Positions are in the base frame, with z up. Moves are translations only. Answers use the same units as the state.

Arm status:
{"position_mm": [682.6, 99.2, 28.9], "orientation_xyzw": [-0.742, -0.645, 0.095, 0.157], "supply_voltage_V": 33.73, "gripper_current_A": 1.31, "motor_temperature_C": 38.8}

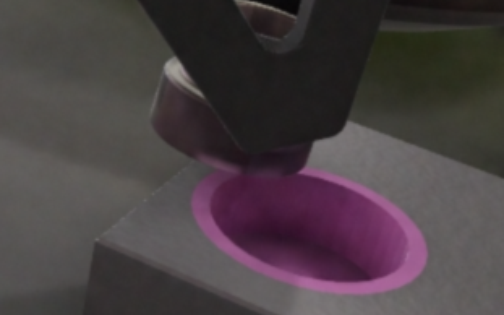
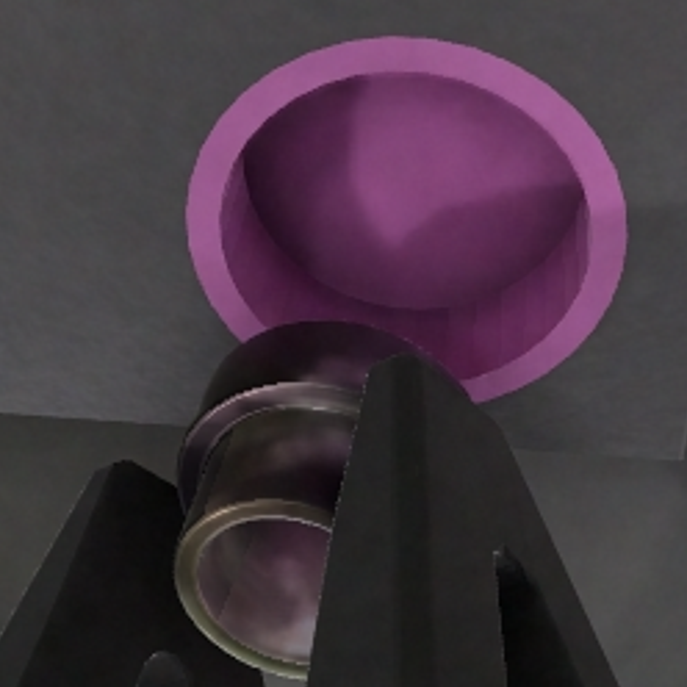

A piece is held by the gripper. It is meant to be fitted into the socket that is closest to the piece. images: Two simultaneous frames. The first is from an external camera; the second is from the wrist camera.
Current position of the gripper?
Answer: [682.6, 99.2, 28.9]

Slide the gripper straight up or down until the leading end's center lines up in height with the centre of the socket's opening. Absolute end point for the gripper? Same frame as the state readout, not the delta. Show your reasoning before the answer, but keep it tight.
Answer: Now at [682.6, 99.2, 28.9]
Move by [0.0, 0.0, -5.4]
x: 682.6 + 0.0 = 682.6
y: 99.2 + 0.0 = 99.2
z: 28.9 - 5.4 = 23.5
Answer: [682.6, 99.2, 23.5]

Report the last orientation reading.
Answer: [-0.742, -0.645, 0.095, 0.157]
